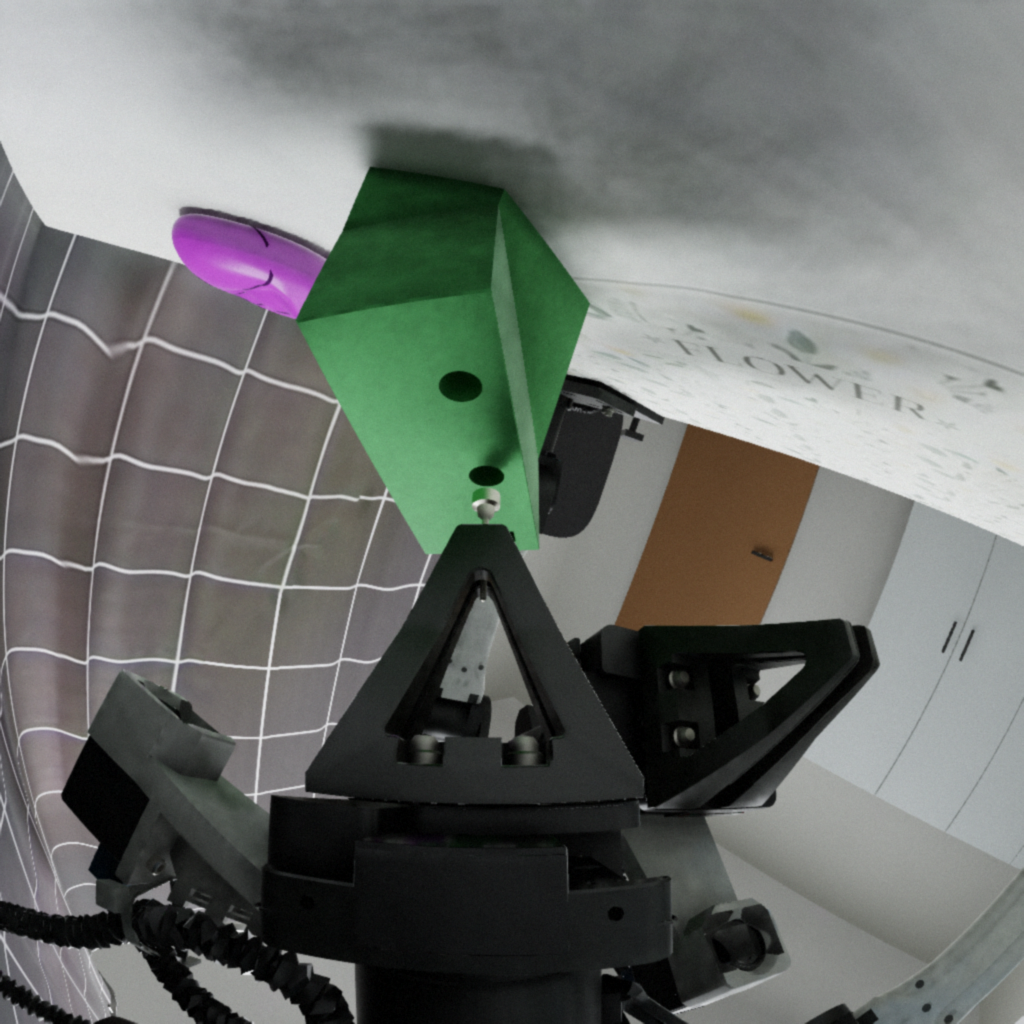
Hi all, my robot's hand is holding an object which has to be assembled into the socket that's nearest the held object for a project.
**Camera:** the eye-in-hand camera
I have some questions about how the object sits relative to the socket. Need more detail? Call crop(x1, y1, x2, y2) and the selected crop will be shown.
crop(450, 440, 550, 540)
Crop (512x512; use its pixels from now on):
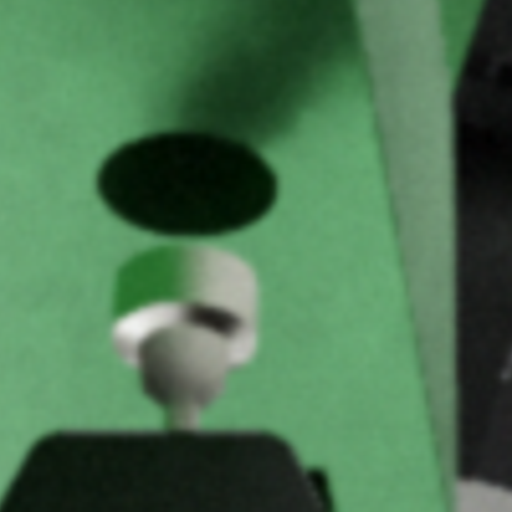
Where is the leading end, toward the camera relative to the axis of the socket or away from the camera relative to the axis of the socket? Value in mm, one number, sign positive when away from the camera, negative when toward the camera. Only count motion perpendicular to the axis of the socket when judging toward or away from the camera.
-1.6
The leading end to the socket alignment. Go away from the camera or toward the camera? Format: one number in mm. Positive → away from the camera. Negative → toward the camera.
1.6
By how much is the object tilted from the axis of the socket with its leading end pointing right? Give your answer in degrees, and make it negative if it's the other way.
-0.8
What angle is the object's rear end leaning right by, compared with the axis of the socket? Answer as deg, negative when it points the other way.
0.8
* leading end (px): [186, 284]
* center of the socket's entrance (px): [187, 186]
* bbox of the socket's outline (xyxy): [96, 132, 277, 237]
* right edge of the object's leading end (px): [257, 287]
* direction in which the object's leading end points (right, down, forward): [0.00, -0.85, 0.52]
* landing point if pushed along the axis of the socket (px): [192, 171]
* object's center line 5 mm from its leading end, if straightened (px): [182, 356]
